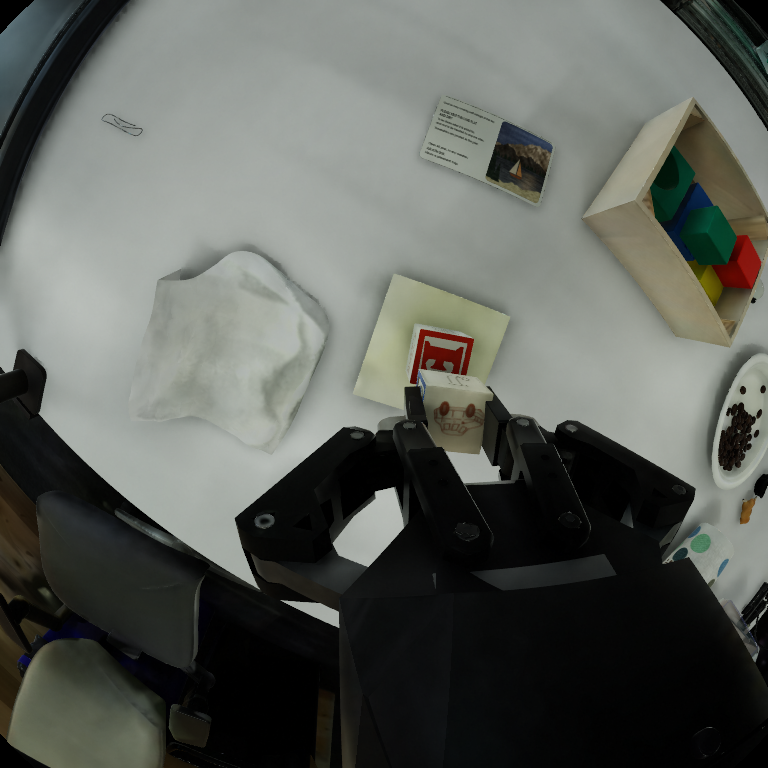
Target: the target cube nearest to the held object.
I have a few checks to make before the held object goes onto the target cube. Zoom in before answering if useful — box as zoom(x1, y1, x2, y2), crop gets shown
zoom(300, 290, 510, 500)
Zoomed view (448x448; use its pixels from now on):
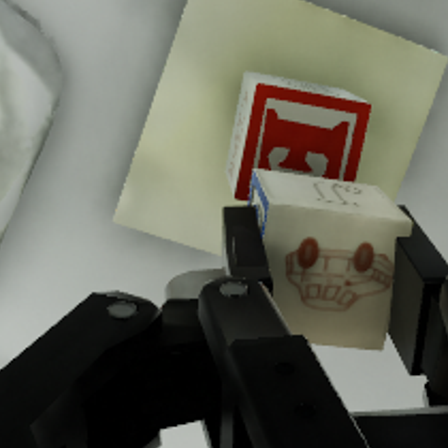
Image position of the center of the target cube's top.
[303, 151]
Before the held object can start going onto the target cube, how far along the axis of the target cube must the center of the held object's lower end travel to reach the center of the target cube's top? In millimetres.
Hard to tell from nearly end-on: about 0 to 10 mm. A look from the side would help.
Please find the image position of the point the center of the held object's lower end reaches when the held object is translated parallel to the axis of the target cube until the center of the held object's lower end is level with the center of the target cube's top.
[299, 226]
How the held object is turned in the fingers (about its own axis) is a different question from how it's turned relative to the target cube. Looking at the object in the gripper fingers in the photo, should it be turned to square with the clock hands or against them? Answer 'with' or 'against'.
against
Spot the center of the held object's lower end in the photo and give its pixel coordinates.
[305, 235]
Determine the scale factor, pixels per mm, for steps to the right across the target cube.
4.0
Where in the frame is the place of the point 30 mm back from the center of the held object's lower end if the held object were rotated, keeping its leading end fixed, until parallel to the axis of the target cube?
[331, 275]
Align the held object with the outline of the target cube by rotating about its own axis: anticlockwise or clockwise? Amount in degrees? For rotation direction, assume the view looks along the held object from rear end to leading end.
Clockwise, 2°
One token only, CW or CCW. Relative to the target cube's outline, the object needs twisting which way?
CW
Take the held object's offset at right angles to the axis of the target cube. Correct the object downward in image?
No
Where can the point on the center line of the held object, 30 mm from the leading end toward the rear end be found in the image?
[329, 278]
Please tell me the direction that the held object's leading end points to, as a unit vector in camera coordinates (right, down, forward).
[-0.01, -0.25, 0.97]
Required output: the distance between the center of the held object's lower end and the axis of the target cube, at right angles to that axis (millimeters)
19 mm
